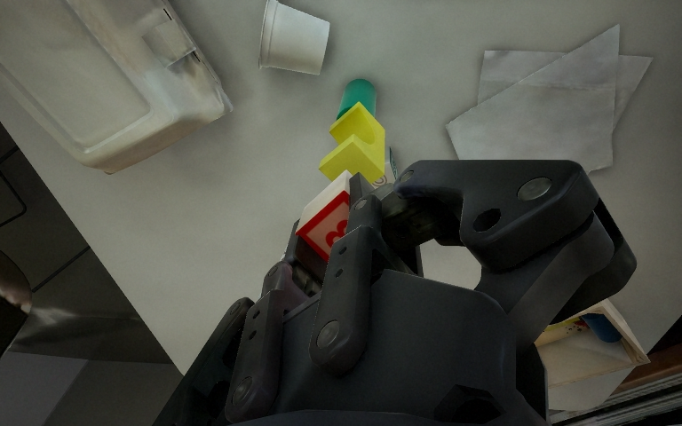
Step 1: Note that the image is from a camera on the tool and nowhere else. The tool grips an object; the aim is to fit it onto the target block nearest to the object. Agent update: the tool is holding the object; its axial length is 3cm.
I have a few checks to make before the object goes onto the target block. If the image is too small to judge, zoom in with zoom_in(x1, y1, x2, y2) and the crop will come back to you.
zoom_in(260, 80, 460, 280)
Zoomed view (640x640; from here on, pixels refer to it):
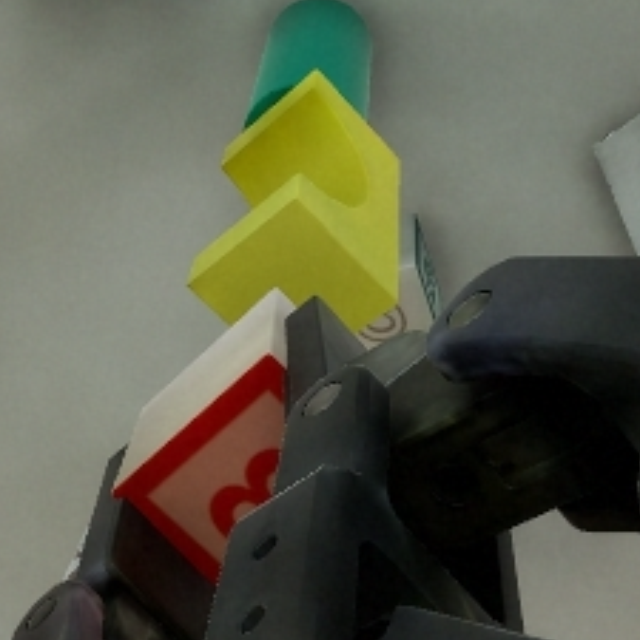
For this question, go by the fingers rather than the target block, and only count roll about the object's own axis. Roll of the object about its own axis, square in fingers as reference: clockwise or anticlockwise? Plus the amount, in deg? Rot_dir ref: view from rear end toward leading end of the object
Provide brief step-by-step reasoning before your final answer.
Across its leading end, its midline runs from (206, 348) to (336, 476)
Square in the fingers, that would run from (209, 345) to (333, 479)
So it's rolled about 3° anticlockwise
Answer: Anticlockwise, 3°
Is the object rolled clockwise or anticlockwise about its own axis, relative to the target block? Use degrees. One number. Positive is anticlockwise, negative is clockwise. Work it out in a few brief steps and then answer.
Across its leading end, its midline runs from (206, 348) to (336, 476)
Matched to the target block, that would run from (207, 347) to (334, 477)
So it's rolled about 1° anticlockwise
Answer: +1
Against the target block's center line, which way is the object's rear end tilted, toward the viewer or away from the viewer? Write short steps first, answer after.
If it were straight, the object would be seen about 38° from end-on
It's seen about 23° from end-on
Its rear end leans 38 - 23 = 15° toward the viewer, so its leading end points away from the viewer
Answer: Toward
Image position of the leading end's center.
(272, 414)
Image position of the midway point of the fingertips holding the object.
(256, 421)
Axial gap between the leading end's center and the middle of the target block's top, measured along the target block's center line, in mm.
38.9 mm
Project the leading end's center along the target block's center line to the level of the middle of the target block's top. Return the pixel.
(292, 285)
